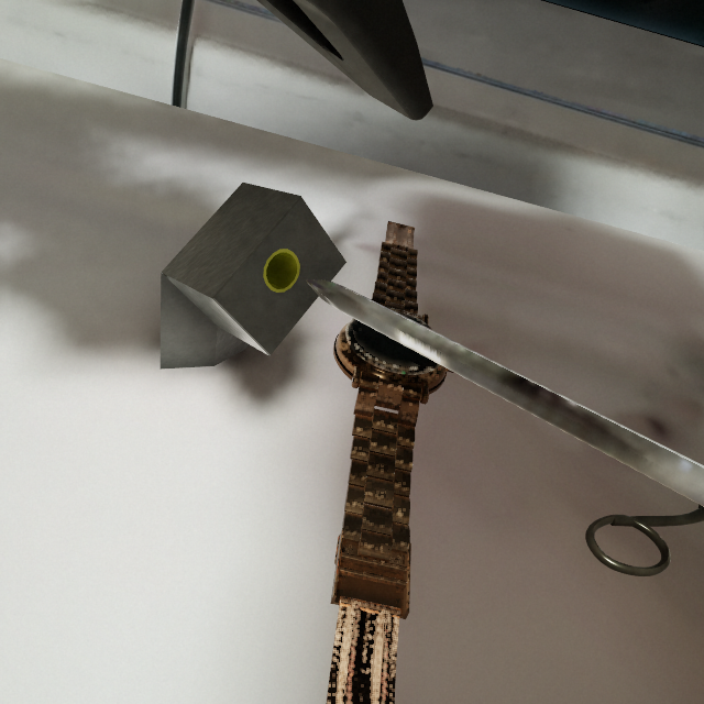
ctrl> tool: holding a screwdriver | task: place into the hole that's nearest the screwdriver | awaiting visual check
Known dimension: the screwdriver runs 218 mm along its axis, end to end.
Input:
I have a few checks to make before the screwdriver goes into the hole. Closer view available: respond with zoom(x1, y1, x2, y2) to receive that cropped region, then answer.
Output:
zoom(240, 210, 380, 350)
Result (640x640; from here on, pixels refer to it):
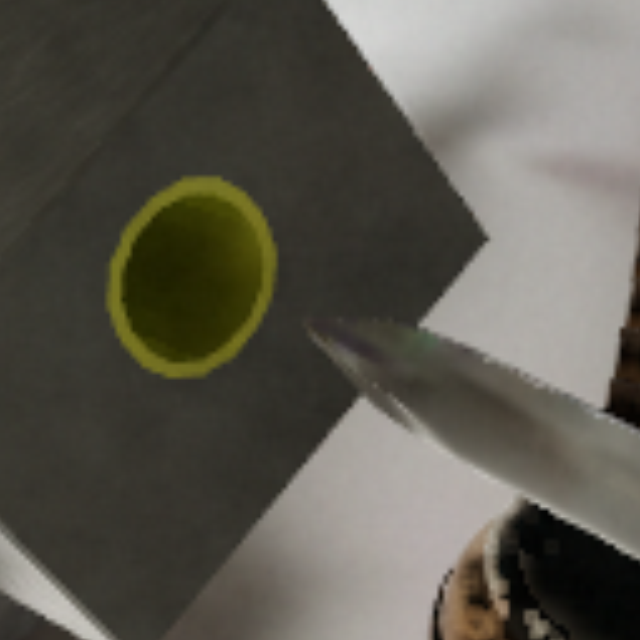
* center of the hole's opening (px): (193, 278)
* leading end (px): (308, 322)
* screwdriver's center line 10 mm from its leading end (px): (430, 385)
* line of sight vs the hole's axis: 38°
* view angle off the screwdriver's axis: 44°
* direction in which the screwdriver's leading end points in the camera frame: [-0.67, -0.40, 0.62]
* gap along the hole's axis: 10.6 mm

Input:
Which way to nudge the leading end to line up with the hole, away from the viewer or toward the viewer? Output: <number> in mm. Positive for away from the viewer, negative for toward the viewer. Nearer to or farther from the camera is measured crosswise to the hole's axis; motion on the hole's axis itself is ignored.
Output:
0.0

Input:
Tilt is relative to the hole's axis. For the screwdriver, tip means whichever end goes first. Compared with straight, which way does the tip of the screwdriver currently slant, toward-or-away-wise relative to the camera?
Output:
Toward the camera

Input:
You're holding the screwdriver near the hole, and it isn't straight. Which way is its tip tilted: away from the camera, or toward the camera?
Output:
toward

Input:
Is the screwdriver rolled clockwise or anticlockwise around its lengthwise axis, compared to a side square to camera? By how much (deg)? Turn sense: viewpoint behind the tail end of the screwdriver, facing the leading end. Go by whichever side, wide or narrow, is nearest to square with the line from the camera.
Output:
26° clockwise

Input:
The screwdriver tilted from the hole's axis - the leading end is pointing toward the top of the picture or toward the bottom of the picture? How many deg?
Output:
4° up

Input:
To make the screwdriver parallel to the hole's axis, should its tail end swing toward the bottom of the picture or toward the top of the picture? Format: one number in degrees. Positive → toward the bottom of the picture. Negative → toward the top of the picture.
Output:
-4
